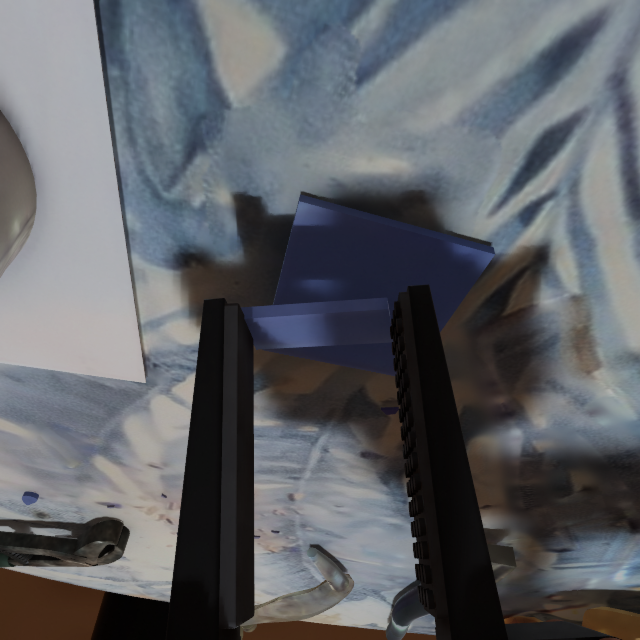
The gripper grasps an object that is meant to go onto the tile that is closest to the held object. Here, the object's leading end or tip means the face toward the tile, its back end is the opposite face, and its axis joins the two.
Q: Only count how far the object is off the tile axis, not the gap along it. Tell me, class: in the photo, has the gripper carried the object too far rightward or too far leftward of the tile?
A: It has carried it too far leftward.
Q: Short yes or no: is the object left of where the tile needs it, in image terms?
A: Yes
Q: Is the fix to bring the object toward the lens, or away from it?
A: Away from the lens, 20.4 mm.
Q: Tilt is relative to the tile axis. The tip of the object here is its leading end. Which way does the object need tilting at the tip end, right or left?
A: Right
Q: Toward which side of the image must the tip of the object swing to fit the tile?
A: Right
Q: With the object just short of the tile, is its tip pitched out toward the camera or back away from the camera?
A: Out toward the camera
